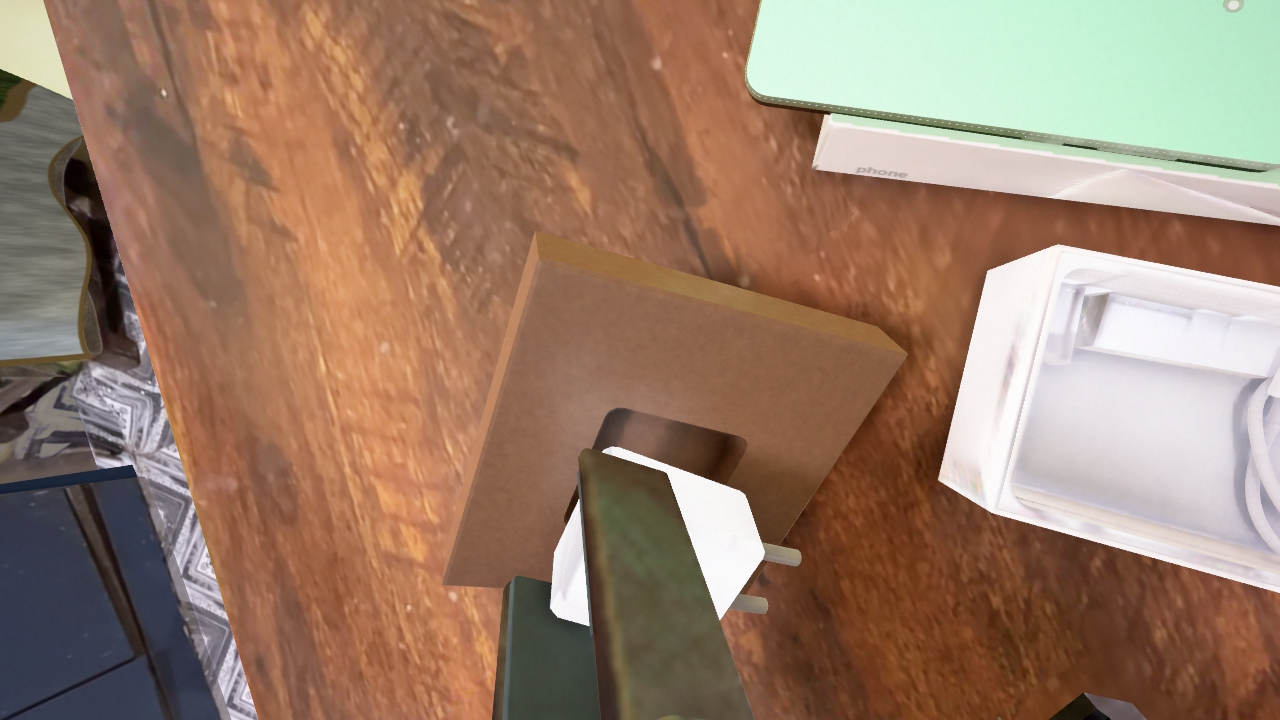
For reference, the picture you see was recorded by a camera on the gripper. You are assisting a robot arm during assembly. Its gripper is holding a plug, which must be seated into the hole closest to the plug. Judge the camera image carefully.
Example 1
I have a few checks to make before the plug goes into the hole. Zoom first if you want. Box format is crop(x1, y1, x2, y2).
crop(470, 350, 810, 690)
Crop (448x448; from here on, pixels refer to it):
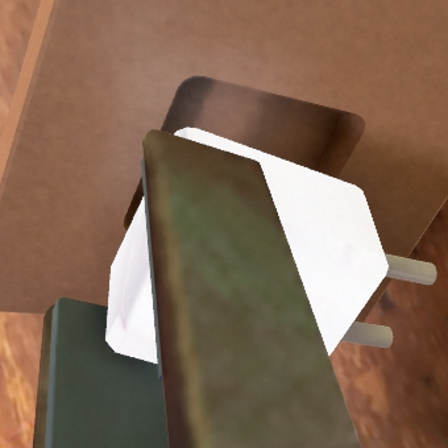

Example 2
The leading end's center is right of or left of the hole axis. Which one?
left

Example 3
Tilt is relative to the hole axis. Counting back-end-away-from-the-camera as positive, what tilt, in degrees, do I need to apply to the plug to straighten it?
6 degrees

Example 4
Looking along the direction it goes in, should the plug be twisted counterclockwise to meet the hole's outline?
Yes.

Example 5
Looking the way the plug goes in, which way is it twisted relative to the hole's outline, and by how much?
Clockwise, 2°

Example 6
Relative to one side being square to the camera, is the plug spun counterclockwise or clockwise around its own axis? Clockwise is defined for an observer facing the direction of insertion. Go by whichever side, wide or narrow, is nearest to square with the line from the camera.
clockwise

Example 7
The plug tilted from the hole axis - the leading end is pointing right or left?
right

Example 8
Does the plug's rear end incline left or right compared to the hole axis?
left

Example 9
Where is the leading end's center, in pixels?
(234,229)

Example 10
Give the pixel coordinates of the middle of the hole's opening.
(244,175)

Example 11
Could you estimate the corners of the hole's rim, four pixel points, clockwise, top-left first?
(183,74), (377,108), (292,256), (115,240)

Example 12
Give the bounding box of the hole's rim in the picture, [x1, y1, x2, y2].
[115, 74, 377, 256]

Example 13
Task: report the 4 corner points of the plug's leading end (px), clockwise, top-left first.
(178,120), (372,177), (281,320), (104,279)

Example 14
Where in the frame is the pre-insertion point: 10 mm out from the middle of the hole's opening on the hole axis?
(254,208)

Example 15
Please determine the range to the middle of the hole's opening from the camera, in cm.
17.4 cm

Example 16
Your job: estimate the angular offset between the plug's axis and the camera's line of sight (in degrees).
45°

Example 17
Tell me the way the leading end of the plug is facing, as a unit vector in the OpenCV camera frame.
[-0.06, -0.48, 0.88]

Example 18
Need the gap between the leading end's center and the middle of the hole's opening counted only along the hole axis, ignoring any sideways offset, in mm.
14.3 mm

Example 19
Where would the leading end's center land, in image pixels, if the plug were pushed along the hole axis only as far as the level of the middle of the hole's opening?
(221,181)

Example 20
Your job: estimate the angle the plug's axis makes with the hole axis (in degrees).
9°

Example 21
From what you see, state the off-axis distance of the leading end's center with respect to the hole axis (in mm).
5.3 mm
